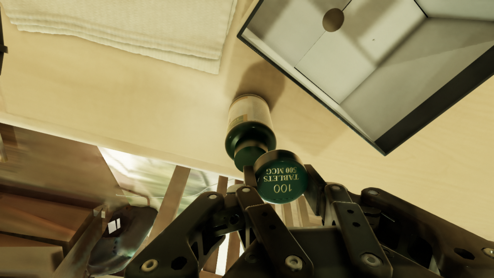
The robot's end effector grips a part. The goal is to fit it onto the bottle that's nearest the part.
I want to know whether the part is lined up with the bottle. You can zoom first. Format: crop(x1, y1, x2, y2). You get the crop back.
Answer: crop(200, 100, 350, 250)
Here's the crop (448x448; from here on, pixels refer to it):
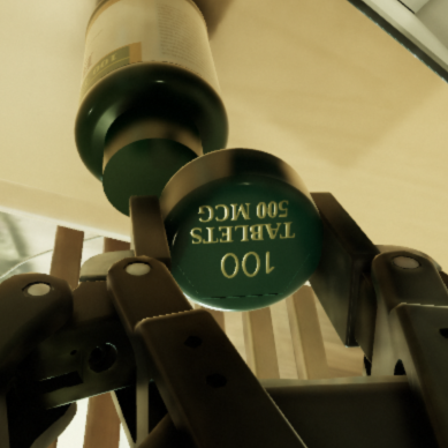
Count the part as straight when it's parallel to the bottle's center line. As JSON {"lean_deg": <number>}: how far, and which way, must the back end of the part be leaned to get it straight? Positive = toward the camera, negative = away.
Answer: {"lean_deg": -5.4}
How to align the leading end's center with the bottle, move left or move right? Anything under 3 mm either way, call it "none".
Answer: left
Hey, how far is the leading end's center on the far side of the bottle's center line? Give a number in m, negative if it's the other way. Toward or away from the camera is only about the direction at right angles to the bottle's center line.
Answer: -0.0048
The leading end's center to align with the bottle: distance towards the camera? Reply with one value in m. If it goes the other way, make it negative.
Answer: -0.0048
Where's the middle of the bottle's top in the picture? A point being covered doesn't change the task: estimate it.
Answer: (154, 181)
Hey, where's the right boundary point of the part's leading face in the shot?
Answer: (309, 203)
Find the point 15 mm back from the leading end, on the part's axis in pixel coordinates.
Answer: (241, 250)
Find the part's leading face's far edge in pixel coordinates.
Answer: (238, 273)
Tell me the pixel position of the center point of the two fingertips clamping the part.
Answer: (228, 226)
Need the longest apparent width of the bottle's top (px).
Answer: 105 px
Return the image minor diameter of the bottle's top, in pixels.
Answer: 84 px
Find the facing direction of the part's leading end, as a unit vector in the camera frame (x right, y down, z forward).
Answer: [-0.01, -0.44, 0.90]
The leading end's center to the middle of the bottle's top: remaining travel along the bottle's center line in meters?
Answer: 0.0237 m
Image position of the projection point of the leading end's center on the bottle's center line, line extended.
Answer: (157, 237)
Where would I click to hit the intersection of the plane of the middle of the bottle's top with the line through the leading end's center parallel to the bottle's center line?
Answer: (221, 159)
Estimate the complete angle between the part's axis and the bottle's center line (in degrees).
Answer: 5.5°
